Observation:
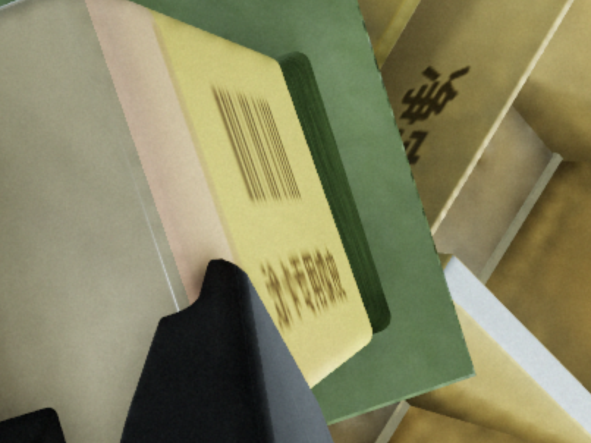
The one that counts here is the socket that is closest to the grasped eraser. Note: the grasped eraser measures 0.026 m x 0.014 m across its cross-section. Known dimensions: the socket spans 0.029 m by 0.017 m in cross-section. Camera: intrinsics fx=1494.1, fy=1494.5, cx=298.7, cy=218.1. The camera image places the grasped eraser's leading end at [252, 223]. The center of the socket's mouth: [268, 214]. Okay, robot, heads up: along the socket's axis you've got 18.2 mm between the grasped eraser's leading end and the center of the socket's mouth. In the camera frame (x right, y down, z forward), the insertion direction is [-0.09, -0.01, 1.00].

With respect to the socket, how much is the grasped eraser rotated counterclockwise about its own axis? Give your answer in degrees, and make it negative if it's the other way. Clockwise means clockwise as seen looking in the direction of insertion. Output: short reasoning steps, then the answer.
Across its leading end, its midline runs from [202, 81] to [302, 366]
Matched to the socket, that would run from [207, 80] to [297, 367]
So it's rolled about 2° counterclockwise
So: 2
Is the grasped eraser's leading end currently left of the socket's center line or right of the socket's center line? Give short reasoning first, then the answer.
Leading end at [252, 223], socket at [268, 214]
Gap along the axis ≈ 18.2 mm
Pushed straight in, it lands at [242, 221]
Its miss has a component of 26.3 px left
Scale that way ≈ 10.15 px/mm
Offset = 26.3 / 10.15 = 2.6 mm
So: Left
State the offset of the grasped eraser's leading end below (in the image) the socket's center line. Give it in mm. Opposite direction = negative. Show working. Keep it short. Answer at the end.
Leading end at [252, 223], socket at [268, 214]
Gap along the axis ≈ 18.2 mm
Pushed straight in, it lands at [242, 221]
Its miss has a component of 7.4 px down in the image
Scale that way ≈ 10.16 px/mm
Offset = 7.4 / 10.16 = 0.7 mm
So: 0.7
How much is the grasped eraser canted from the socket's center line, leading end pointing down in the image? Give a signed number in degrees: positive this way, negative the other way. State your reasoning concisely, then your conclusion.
Leading end at [252, 223]
50 mm back along its center line: [52, 250]
If it were straight, that would be at [304, 233]
The difference has a component of 16.6 px down in the image
At about 18.83 px/mm, that's 16.6 / 18.83 = 0.9 mm
Its rear end leans asin(0.9 / 50) = 1° that way, so its leading end points up in the image
So: -1
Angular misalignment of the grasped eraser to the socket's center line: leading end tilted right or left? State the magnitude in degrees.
15° right
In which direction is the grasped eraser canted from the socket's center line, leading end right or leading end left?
Right
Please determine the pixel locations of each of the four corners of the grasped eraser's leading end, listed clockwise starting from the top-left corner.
[129, 109], [277, 53], [378, 340], [227, 391]
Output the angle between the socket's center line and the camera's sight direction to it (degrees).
4
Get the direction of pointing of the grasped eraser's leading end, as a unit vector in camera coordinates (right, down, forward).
[0.18, -0.03, 0.98]
